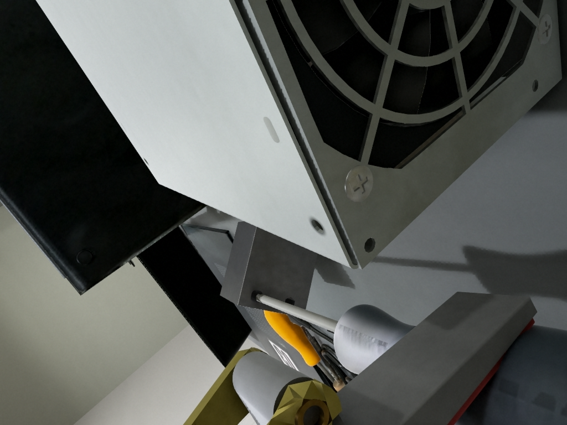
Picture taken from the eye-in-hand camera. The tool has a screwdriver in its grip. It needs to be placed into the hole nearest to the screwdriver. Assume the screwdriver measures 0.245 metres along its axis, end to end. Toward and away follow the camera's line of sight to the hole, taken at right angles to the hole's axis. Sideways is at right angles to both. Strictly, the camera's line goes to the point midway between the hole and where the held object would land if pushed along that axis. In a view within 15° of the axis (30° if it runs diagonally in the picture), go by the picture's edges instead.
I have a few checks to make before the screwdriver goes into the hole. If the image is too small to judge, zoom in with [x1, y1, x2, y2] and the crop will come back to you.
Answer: [200, 260, 300, 360]
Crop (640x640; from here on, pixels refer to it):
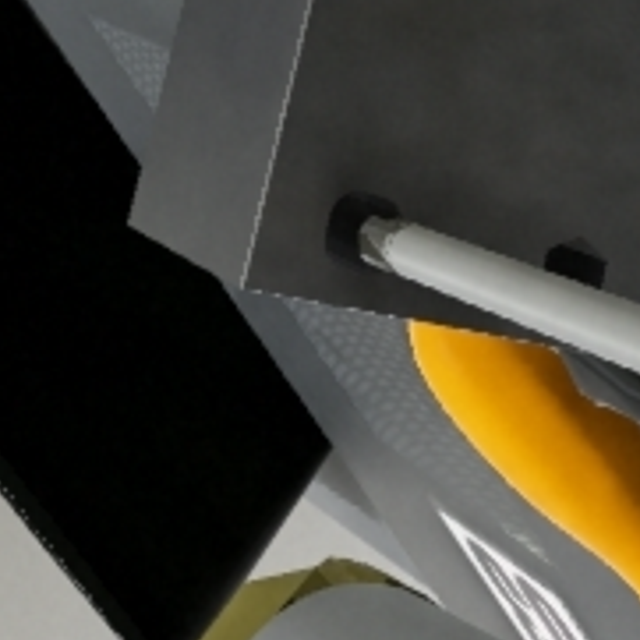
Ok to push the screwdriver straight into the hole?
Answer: Yes. It's lined up and straight, so guide it straight in.
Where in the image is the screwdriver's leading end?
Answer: (366, 233)
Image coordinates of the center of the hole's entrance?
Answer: (363, 233)
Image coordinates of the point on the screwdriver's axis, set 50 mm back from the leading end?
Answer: (552, 304)
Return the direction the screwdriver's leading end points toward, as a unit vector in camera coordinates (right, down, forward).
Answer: [-0.42, 0.06, 0.91]
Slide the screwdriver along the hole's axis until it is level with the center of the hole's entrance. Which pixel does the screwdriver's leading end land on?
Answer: (362, 231)
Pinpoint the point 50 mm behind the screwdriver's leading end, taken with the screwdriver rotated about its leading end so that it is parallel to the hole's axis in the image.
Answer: (543, 309)
